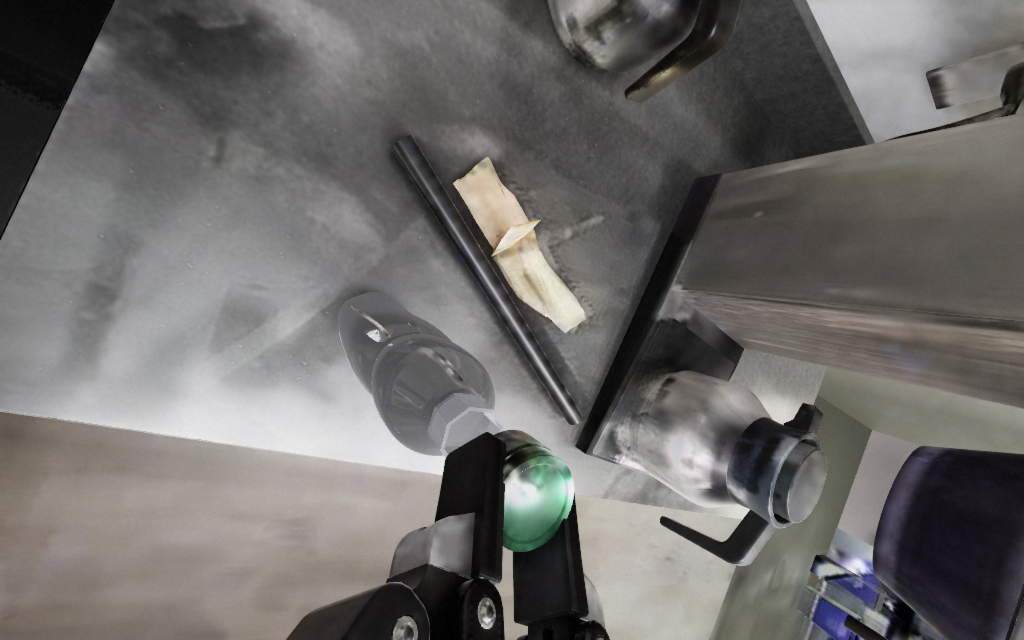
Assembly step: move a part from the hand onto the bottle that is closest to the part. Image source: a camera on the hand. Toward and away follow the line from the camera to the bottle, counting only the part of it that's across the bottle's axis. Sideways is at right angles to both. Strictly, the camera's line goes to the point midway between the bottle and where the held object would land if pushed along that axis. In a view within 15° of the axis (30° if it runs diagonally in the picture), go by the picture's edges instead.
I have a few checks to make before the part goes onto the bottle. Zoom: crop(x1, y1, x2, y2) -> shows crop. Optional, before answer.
crop(410, 370, 600, 560)
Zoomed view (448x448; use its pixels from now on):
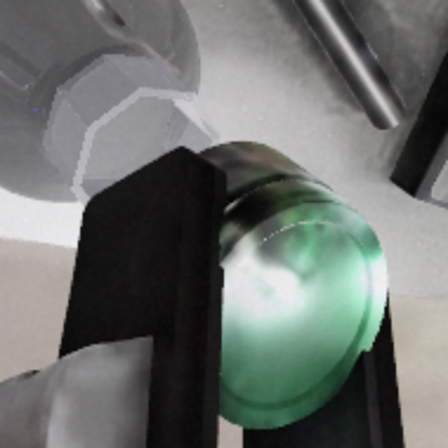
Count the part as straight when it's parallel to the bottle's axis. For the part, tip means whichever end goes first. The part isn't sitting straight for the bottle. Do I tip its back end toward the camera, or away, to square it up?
Away
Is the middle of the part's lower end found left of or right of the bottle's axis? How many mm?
Right, 1 mm
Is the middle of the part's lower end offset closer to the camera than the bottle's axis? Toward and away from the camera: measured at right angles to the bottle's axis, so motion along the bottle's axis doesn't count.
No
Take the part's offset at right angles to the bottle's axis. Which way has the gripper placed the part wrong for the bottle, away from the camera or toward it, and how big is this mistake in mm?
Away from the camera, 9 mm.
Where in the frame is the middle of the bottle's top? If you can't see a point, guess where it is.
(149,162)
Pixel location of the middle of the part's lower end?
(223,242)
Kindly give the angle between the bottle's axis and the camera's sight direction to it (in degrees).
35.3°
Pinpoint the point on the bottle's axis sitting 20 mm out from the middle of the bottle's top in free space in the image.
(205,227)
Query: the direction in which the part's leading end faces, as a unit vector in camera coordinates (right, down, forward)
[-0.47, -0.09, 0.88]
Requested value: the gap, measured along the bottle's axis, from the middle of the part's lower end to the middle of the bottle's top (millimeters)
14 mm
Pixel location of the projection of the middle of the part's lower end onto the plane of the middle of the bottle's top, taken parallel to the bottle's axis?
(183,195)
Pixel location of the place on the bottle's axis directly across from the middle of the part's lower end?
(187,206)
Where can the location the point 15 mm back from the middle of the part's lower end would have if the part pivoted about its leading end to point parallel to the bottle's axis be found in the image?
(275,302)
